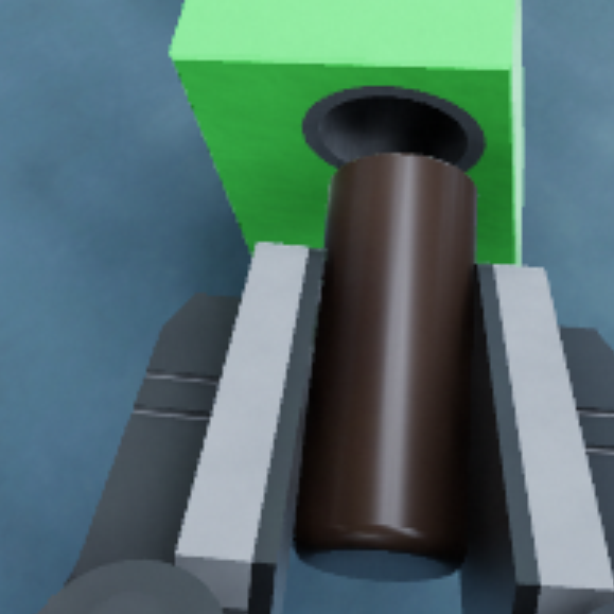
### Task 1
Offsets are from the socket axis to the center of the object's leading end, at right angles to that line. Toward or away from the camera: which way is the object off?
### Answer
Toward the camera

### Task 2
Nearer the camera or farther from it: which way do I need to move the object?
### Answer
Farther from it.

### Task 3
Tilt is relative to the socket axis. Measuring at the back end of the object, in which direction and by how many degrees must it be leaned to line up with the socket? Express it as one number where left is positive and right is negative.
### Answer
+2°

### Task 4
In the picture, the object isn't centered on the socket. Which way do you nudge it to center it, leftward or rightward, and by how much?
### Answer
Leftward, 1.7 mm
